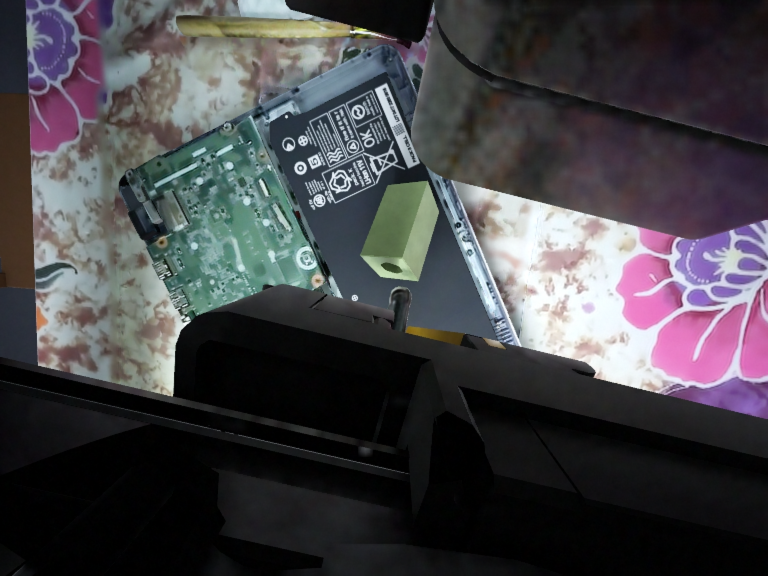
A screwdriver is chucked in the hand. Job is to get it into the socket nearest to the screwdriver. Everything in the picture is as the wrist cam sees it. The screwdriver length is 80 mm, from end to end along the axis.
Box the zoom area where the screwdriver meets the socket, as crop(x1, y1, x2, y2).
crop(340, 230, 460, 350)
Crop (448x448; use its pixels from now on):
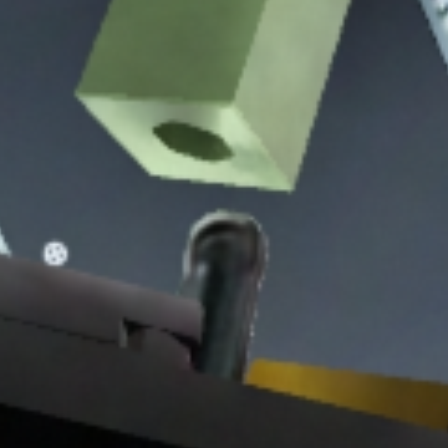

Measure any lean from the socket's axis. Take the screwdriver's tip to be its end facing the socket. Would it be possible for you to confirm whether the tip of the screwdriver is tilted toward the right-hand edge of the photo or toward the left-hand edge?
It is tilted toward the left-hand edge.

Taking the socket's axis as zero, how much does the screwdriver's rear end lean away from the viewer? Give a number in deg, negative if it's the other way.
-6.0

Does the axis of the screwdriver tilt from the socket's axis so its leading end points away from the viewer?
yes

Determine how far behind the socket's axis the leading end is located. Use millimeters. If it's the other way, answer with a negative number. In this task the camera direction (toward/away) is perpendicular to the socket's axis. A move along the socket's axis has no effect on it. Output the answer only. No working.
-2.4
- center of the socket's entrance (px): (193, 142)
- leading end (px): (233, 221)
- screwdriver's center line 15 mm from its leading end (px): (211, 331)
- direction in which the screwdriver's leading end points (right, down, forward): [0.21, -0.89, 0.40]
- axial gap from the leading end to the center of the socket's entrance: 9.6 mm
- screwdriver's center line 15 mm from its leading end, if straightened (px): (198, 331)
